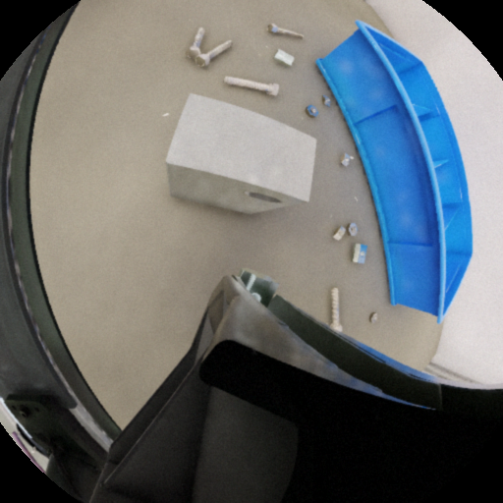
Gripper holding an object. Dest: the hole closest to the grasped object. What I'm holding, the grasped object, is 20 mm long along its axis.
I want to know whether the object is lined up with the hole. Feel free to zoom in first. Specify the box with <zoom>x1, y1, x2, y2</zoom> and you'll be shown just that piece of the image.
<zoom>210, 150, 380, 320</zoom>
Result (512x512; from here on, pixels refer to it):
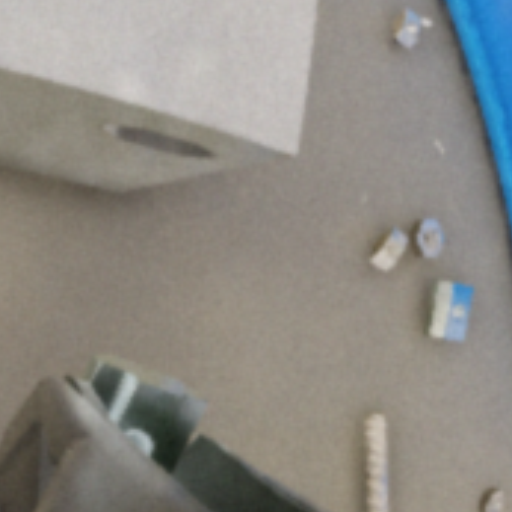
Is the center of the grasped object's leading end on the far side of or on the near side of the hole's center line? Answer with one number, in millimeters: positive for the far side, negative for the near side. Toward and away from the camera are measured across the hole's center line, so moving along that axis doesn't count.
-12
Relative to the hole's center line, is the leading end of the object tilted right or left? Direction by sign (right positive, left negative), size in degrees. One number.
15
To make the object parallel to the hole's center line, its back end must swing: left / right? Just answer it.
Right
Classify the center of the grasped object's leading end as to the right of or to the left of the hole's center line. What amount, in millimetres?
Right, 5 mm
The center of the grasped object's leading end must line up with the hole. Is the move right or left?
Left
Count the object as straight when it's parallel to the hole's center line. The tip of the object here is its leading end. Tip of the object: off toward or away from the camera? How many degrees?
Toward, 5°
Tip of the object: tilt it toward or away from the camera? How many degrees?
Away, 5°
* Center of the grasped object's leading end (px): (151,376)
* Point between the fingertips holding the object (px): (157,409)
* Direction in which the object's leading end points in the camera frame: [0.43, -0.90, -0.12]
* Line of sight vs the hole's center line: 76°
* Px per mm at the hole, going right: 6.2
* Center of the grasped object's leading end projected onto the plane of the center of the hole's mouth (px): (197,129)
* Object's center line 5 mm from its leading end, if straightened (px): (144,410)
